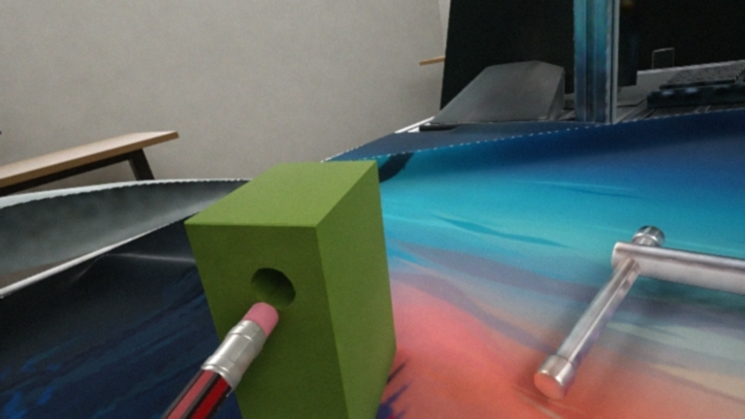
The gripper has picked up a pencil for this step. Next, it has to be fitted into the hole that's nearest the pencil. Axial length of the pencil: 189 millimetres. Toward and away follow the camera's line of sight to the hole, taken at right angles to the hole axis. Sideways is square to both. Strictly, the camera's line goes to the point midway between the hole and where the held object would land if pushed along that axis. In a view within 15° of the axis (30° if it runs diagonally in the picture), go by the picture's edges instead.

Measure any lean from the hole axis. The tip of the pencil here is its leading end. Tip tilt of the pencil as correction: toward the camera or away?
As correction, the tip should be tilted 2° away from the camera.
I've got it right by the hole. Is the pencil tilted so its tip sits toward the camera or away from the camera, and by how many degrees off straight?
Tip toward the camera, 2°
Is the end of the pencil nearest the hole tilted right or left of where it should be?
left
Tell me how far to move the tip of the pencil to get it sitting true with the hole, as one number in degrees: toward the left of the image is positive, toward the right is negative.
-2°
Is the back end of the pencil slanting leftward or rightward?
It slants rightward.
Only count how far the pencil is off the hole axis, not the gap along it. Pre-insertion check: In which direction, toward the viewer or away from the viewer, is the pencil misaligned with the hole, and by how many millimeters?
Away from the viewer, 6.5 mm
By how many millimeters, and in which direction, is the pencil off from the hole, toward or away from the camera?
6.5 mm away from the camera
